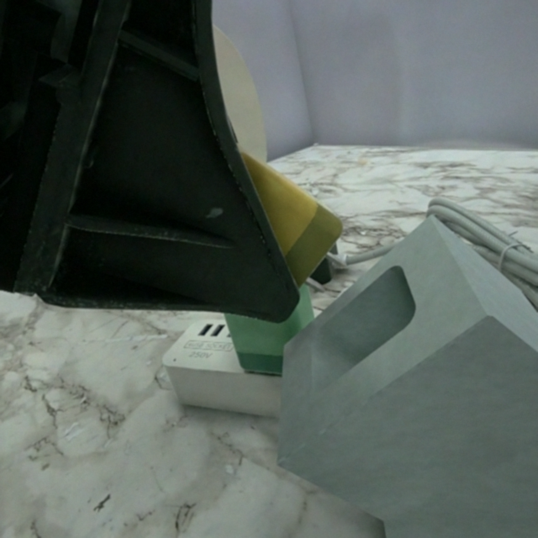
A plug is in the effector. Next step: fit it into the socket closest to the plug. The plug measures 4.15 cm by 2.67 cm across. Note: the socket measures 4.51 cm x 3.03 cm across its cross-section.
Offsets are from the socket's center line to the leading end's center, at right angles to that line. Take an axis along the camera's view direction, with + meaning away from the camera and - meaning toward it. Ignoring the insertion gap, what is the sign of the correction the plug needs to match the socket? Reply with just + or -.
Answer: -

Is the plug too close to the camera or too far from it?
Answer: Too far

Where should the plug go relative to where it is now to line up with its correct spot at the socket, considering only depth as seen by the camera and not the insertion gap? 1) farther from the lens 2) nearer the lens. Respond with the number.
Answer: 2

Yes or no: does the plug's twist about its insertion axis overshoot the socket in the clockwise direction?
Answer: No

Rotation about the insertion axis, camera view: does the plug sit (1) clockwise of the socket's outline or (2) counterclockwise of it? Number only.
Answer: 2

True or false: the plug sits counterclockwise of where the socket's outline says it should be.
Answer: True.

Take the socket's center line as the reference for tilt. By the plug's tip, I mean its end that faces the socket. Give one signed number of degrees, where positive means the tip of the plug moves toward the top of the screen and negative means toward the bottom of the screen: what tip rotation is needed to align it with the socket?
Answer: -5

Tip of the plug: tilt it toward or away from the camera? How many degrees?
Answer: Toward, 11°

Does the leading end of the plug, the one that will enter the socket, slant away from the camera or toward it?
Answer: away

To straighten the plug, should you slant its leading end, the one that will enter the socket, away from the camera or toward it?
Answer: toward

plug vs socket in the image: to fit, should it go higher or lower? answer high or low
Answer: low

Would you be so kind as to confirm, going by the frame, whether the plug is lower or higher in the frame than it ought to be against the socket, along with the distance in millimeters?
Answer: Higher, 9.8 mm

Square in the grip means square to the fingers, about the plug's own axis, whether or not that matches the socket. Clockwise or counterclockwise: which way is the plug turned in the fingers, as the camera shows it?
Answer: counterclockwise

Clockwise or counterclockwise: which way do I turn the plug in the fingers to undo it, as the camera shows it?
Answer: clockwise

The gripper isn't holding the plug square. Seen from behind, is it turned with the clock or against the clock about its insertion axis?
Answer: It's turned against the clock.
